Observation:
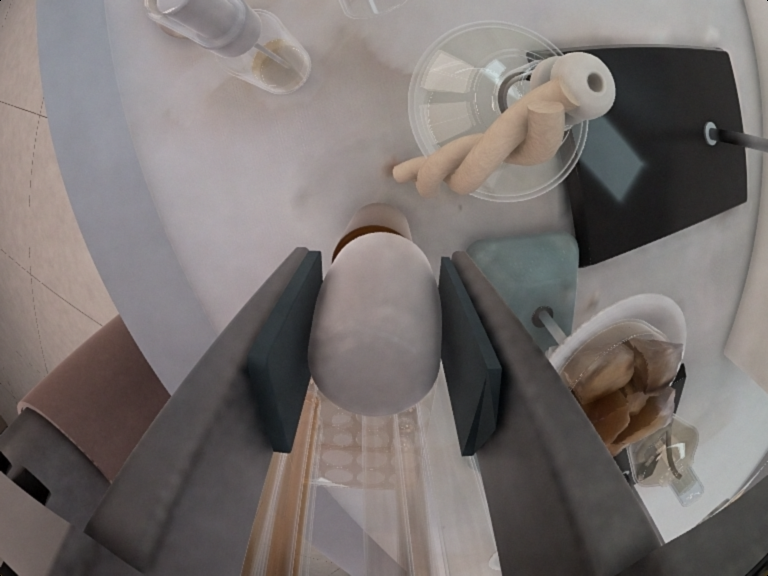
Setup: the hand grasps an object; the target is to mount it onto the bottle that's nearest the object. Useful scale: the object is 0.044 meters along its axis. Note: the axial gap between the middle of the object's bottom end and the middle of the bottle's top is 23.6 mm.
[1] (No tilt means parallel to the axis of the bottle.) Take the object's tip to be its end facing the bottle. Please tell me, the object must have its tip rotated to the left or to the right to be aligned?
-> To the left.
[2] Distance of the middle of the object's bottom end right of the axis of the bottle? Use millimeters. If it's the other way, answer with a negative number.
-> +2.4
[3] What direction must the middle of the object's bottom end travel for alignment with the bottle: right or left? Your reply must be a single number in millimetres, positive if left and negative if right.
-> +2.4
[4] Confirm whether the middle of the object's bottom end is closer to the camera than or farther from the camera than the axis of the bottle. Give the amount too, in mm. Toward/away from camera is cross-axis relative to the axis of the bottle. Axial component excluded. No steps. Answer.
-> 5.3 mm closer
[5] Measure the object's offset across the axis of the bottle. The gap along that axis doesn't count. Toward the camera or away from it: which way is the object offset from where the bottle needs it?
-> Toward
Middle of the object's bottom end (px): (381, 282)
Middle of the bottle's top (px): (374, 270)
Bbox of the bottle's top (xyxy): [334, 229, 415, 307]
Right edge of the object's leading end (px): (432, 285)
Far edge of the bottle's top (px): (372, 307)
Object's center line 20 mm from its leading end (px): (378, 314)
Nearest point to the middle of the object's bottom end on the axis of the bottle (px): (372, 298)
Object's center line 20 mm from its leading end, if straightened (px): (380, 314)
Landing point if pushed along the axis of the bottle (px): (382, 256)
